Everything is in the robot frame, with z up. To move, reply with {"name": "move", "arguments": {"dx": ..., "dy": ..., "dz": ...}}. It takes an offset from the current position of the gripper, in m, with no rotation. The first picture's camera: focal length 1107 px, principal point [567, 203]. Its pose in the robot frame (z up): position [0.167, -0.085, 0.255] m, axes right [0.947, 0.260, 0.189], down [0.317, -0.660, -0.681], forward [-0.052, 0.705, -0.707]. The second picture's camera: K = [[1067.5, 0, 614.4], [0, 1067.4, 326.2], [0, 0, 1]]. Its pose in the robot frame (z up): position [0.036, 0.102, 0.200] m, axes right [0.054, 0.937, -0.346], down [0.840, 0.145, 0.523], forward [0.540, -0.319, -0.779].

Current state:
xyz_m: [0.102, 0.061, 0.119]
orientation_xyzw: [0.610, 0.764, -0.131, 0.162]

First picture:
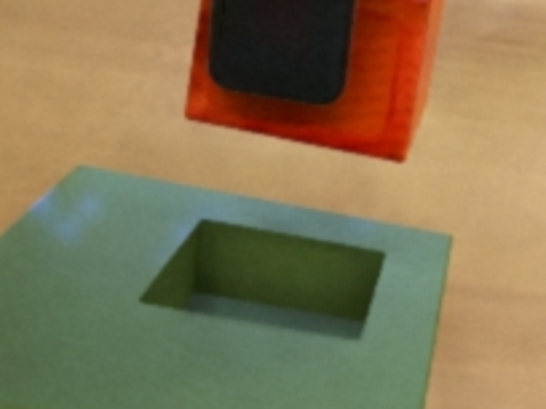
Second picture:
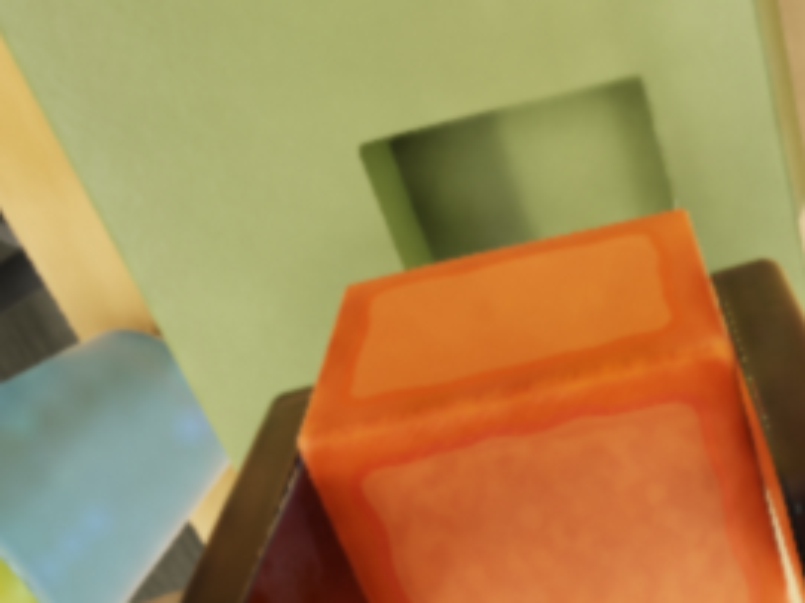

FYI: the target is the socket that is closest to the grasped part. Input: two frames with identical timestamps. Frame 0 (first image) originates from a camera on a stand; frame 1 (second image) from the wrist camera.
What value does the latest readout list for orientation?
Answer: [0.610, 0.764, -0.131, 0.162]
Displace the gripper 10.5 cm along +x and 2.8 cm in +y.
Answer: {"name": "move", "arguments": {"dx": 0.105, "dy": 0.028, "dz": 0.000}}
